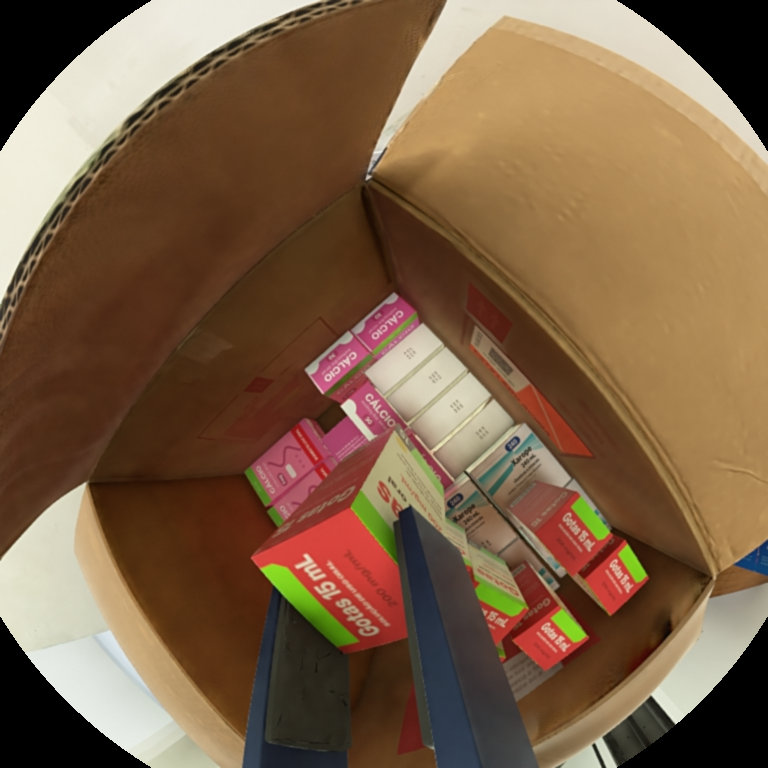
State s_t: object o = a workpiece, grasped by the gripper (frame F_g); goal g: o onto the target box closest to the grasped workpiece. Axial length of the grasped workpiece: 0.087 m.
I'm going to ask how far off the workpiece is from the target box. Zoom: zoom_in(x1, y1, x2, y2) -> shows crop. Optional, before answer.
zoom_in(250, 300, 580, 630)
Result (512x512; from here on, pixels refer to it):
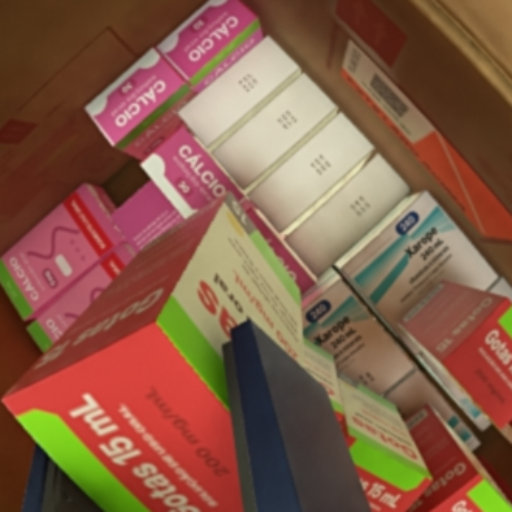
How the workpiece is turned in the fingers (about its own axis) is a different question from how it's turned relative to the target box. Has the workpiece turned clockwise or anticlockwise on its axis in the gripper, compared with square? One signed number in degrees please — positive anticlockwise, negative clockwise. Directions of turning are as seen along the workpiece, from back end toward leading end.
0
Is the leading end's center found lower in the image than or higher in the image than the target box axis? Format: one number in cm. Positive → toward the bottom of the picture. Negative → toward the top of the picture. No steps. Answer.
-0.55
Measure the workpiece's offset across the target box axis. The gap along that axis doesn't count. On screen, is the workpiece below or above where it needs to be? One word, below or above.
above
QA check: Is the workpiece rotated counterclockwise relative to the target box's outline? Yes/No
No
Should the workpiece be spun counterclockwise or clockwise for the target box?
Counterclockwise
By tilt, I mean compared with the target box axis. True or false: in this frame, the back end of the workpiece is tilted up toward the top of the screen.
False
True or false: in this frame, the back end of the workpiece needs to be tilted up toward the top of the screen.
True
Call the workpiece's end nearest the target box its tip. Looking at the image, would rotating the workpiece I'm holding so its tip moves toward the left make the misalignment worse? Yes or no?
Yes
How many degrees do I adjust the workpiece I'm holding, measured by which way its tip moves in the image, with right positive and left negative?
2°
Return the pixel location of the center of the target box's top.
(260, 265)
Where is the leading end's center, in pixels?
(222, 268)
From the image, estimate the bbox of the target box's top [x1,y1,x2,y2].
[208, 207, 315, 318]
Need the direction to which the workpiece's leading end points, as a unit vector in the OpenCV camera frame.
[0.15, -0.07, 0.99]
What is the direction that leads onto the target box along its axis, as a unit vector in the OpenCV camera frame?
[0.20, 0.22, 0.95]
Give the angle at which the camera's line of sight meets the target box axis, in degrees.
6 degrees
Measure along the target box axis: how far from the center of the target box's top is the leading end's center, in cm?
Hard to tell from nearly end-on: about 10.40 to 13.10 cm. A side view would help.
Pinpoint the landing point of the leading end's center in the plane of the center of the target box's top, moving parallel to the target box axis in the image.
(258, 255)
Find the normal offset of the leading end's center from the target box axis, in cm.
0.56 cm
